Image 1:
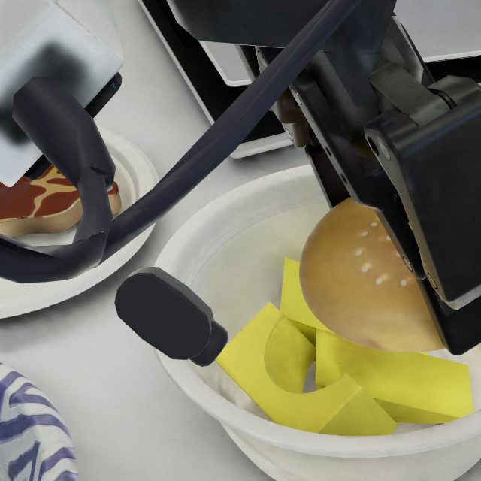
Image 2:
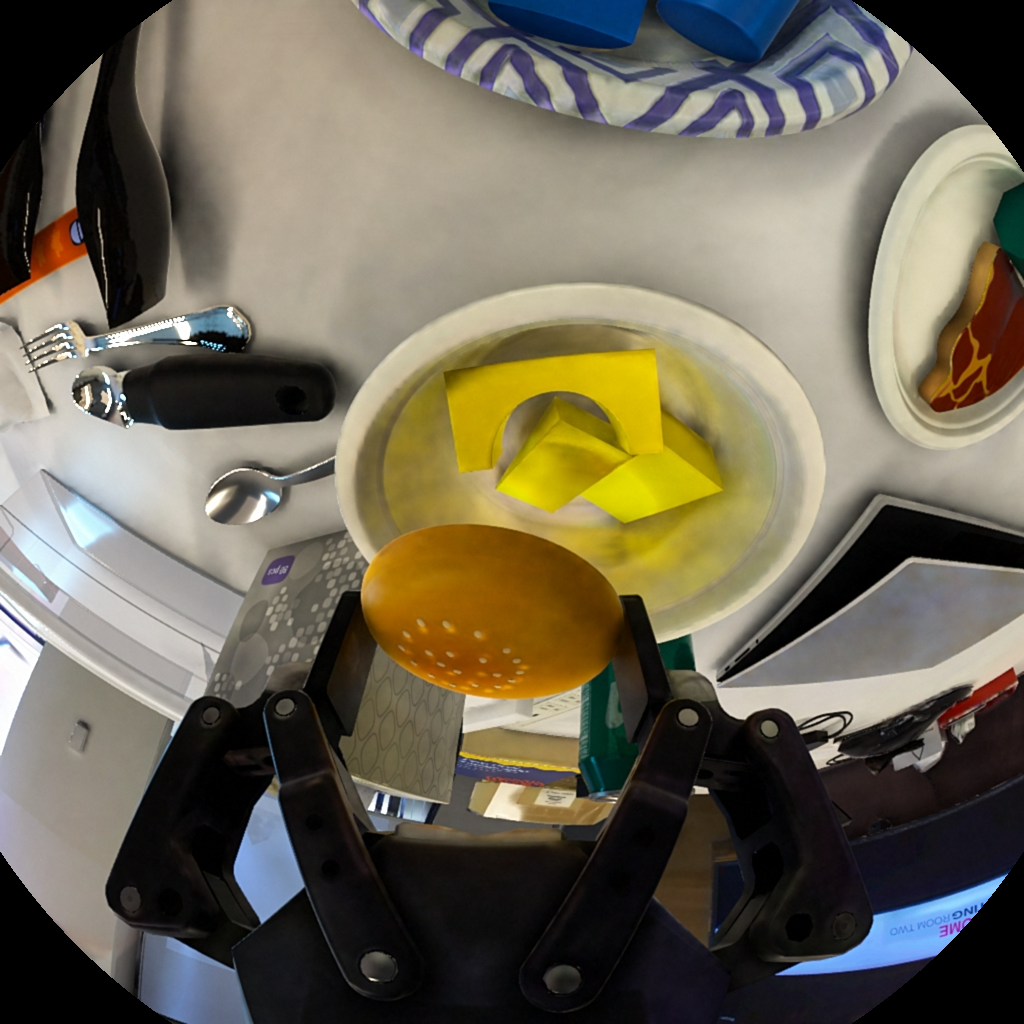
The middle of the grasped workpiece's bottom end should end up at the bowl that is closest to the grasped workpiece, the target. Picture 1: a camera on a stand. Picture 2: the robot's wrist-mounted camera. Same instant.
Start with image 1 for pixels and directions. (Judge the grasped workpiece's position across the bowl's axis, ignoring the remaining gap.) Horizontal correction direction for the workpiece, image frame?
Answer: left
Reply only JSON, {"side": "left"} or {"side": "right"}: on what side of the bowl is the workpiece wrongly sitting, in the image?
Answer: {"side": "right"}
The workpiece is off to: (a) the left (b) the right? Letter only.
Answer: b
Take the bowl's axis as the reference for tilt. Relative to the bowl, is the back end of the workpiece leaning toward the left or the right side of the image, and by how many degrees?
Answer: Toward the left side, 2 degrees
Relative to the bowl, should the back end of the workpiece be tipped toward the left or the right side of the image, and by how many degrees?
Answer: Toward the right side, 2 degrees
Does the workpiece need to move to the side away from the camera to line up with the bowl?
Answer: Yes
